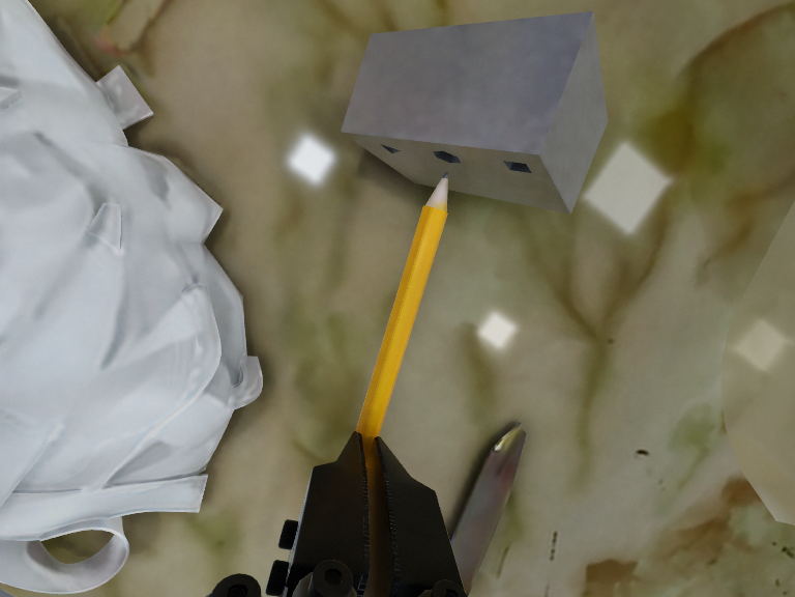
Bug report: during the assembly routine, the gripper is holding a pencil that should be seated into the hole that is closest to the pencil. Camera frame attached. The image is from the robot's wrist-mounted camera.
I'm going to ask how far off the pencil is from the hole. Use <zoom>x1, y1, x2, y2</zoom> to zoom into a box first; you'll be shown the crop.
<zoom>370, 140, 510, 280</zoom>
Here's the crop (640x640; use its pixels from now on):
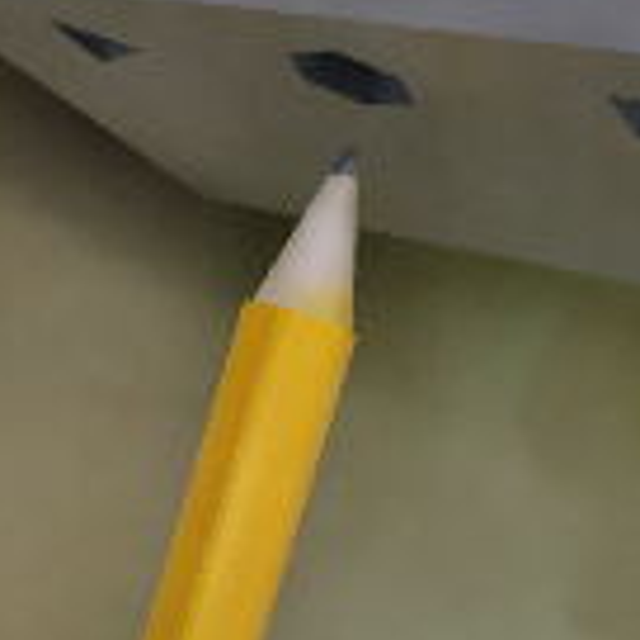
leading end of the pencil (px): (352, 148)
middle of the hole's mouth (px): (351, 79)
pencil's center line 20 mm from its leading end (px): (261, 447)
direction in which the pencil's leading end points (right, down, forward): [0.29, -0.95, -0.14]
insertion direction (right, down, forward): [0.33, -0.94, -0.12]
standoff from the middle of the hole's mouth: 4.3 mm
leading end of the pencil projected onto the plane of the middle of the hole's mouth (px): (375, 83)

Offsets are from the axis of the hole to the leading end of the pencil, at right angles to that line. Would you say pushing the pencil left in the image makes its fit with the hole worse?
No

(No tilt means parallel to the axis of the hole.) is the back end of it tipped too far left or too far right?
right

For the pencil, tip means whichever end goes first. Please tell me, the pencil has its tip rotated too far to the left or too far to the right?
Too far to the left.
